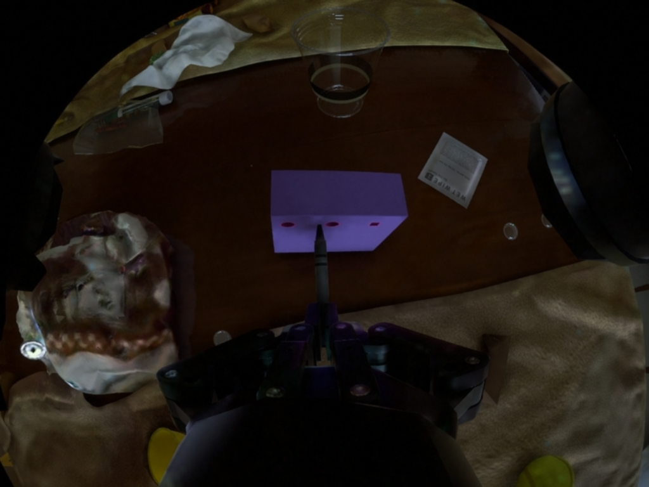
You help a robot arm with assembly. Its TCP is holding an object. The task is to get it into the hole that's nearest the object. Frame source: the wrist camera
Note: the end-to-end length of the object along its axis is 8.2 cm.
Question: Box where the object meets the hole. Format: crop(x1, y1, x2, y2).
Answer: crop(270, 190, 370, 290)
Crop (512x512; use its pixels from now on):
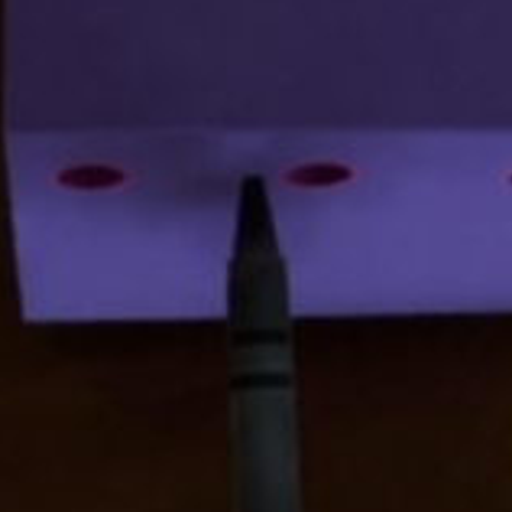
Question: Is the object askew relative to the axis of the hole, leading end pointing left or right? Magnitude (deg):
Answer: right, 0.7 deg
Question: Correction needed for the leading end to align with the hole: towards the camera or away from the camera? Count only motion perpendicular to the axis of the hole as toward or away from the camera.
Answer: away
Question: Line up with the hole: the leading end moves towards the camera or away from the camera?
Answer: away
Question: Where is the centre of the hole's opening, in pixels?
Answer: (318, 175)
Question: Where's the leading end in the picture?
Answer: (252, 174)
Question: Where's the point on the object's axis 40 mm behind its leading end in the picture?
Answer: (266, 474)
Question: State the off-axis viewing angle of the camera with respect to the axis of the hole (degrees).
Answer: 69.3 deg
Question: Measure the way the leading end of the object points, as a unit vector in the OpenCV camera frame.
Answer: [-0.05, -0.96, 0.27]
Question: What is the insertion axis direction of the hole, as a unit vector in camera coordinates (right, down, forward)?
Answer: [-0.06, -0.95, 0.29]
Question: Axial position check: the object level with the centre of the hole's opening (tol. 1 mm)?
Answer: yes
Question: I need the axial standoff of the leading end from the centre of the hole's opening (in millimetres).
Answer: 0 mm
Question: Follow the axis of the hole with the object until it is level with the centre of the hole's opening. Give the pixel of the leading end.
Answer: (252, 173)
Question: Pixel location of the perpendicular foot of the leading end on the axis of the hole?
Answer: (318, 177)
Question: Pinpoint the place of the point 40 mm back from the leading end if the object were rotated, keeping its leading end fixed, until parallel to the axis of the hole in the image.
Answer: (269, 473)
